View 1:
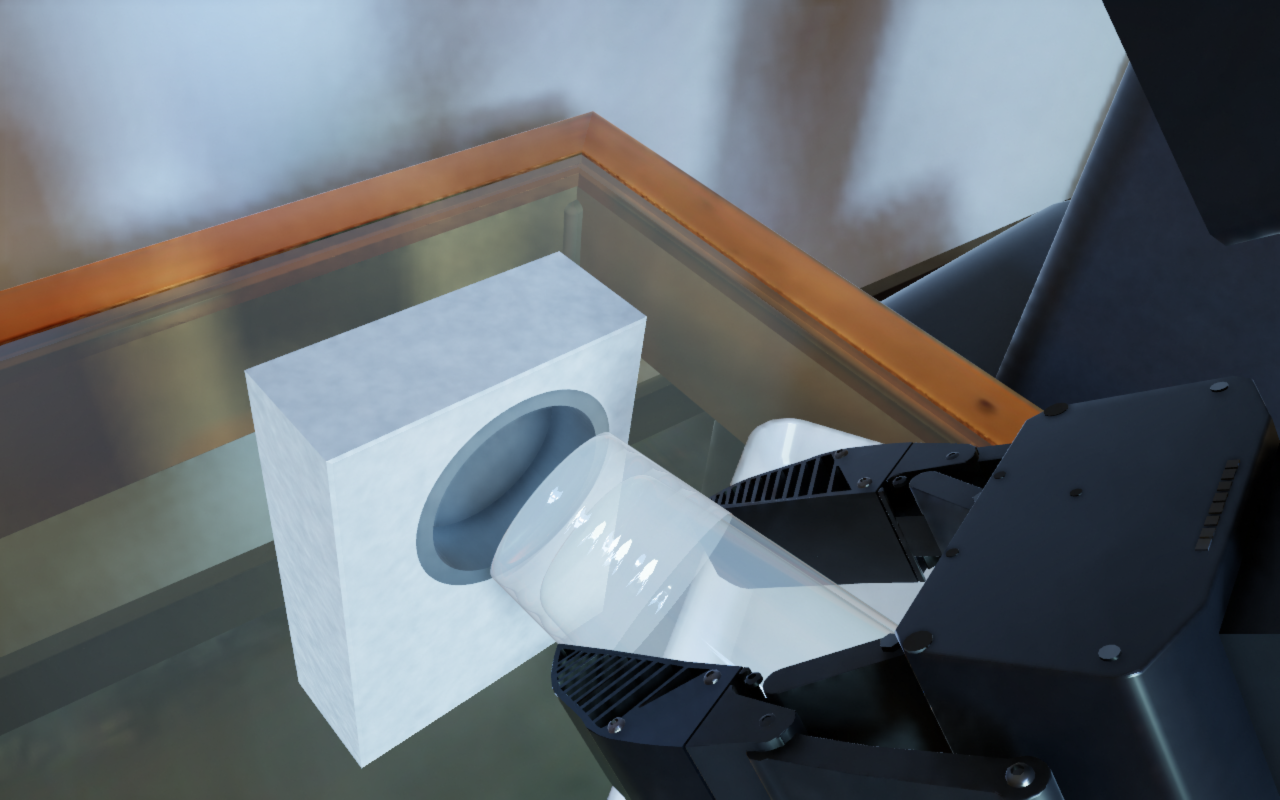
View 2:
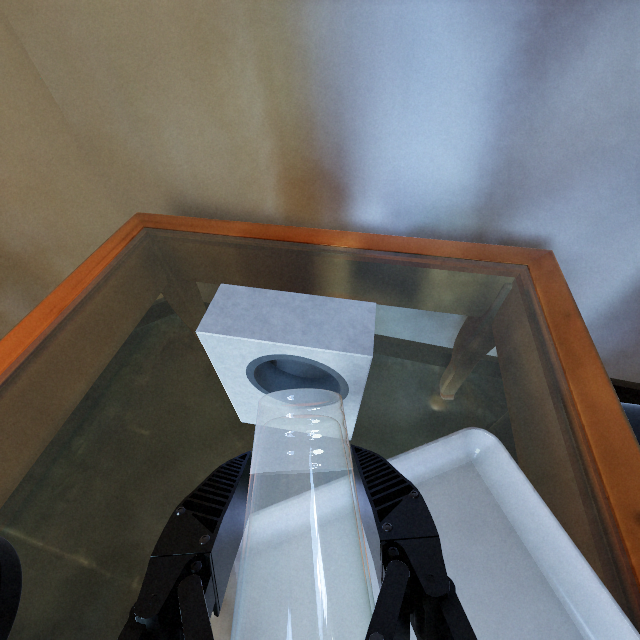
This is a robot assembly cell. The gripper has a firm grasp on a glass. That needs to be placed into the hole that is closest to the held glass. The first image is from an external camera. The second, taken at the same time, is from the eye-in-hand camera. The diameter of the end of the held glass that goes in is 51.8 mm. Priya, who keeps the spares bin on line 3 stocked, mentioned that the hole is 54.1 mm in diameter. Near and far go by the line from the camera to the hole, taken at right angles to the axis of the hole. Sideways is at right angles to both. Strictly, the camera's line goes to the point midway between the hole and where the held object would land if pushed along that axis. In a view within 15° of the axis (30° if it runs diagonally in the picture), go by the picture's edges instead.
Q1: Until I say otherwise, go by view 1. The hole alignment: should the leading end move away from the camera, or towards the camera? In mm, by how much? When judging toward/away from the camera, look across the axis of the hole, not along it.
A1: Towards, 2.4 mm
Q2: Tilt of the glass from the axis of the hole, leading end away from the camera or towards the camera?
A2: Towards
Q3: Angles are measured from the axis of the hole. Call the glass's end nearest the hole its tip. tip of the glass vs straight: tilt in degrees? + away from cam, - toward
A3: -17°
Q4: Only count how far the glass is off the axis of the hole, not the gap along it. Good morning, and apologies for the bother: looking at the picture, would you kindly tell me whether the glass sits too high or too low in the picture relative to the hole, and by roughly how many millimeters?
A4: Too high, by 3.4 mm
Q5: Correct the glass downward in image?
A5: Yes
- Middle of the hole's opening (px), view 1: (518, 490)
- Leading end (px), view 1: (551, 503)
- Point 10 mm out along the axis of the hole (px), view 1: (541, 512)
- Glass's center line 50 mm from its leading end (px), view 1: (698, 625)
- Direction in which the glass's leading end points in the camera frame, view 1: [-0.77, -0.59, 0.23]
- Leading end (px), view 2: (300, 398)
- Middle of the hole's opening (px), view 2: (296, 383)
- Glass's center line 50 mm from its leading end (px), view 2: (302, 494)
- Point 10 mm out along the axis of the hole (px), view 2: (293, 398)
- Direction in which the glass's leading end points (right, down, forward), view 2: [-0.05, -0.88, 0.46]
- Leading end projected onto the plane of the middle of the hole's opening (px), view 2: (303, 385)
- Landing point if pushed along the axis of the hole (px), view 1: (531, 484)
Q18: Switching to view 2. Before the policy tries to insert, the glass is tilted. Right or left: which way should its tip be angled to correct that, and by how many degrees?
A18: Right, 14 degrees
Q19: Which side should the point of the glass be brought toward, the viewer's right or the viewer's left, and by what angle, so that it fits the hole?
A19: The viewer's right, 14°
